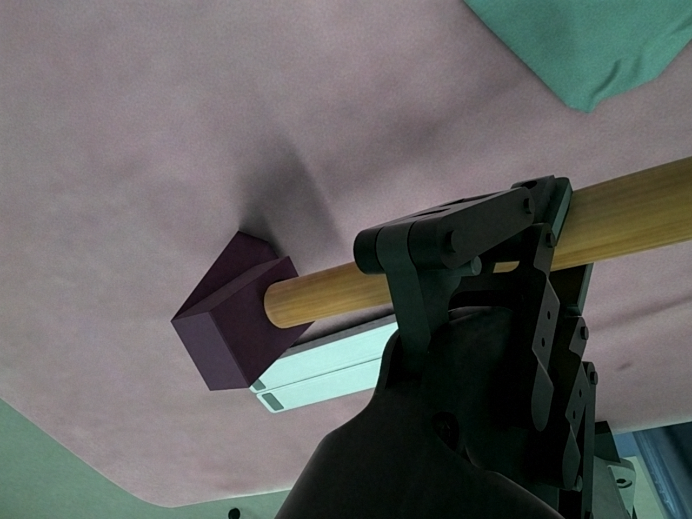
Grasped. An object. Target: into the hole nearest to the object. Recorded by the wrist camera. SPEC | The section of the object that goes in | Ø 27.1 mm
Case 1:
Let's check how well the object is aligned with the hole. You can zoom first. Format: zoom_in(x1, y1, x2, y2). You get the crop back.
zoom_in(170, 160, 390, 380)
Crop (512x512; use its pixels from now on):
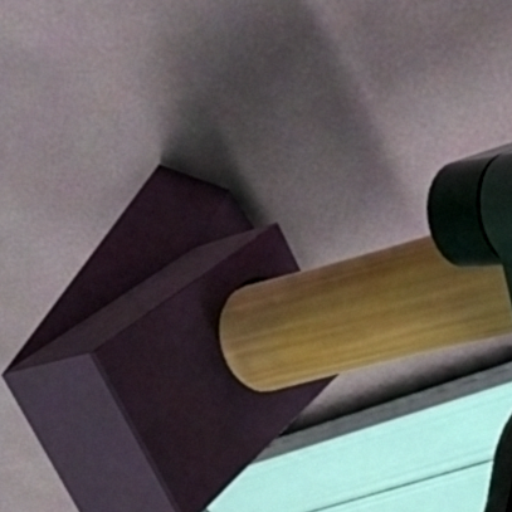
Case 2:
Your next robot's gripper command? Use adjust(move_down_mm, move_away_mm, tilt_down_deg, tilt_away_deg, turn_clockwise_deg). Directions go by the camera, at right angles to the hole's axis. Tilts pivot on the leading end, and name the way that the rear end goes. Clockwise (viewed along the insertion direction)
adjust(-2.1, 13.8, 1, -4, 0)
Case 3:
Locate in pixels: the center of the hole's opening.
(267, 327)
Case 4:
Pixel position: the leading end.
(253, 339)
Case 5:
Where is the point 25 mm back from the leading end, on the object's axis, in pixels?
(330, 319)
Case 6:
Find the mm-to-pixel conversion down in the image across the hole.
3.7
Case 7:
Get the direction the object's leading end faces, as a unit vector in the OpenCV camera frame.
[-0.83, 0.25, 0.50]
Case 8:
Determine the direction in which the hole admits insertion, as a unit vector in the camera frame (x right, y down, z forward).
[-0.80, 0.22, 0.56]
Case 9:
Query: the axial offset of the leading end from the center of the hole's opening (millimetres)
7.3
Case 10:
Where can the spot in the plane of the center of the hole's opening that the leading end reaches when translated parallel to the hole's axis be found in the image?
(233, 344)
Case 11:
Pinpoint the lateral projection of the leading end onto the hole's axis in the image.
(287, 323)
